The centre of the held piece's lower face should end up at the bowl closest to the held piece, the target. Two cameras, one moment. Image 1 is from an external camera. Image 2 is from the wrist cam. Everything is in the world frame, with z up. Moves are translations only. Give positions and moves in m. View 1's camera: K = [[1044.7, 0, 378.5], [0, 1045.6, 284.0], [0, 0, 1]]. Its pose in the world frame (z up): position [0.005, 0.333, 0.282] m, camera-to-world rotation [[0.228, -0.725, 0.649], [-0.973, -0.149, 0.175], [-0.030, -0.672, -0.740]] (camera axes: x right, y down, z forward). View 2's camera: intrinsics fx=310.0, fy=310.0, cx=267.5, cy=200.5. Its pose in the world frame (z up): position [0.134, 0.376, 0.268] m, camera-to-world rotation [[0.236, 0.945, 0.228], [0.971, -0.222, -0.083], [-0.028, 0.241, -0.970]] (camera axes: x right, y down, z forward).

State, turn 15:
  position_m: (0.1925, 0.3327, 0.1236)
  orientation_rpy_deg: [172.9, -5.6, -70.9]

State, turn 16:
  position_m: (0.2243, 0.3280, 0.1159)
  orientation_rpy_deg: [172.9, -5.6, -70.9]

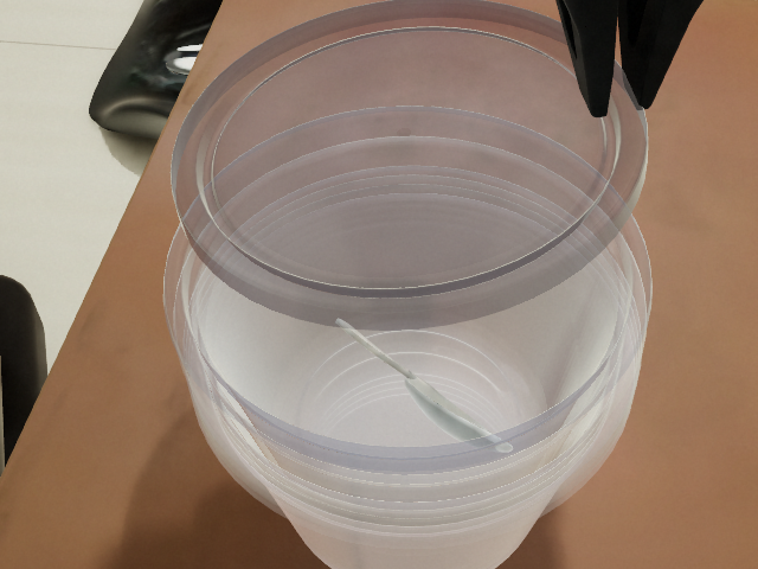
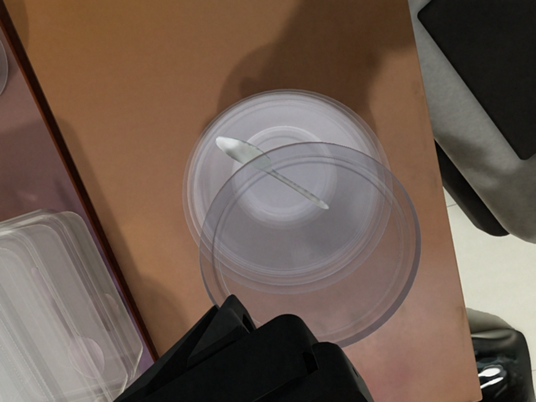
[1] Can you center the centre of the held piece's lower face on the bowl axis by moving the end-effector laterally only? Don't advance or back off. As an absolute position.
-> (0.1945, 0.3218, 0.1159)

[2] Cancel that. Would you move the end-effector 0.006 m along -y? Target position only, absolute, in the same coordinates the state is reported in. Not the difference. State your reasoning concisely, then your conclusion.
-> Now at (0.2243, 0.3280, 0.1159)
Move by (0.0000, -0.0060, 0.0000)
x: 0.2243 + 0.0000 = 0.2243
y: 0.3280 - 0.0060 = 0.3220
z: 0.1159 + 0.0000 = 0.1159
Final answer: (0.2243, 0.3220, 0.1159)

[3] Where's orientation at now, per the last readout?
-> [172.9, -5.6, -70.9]
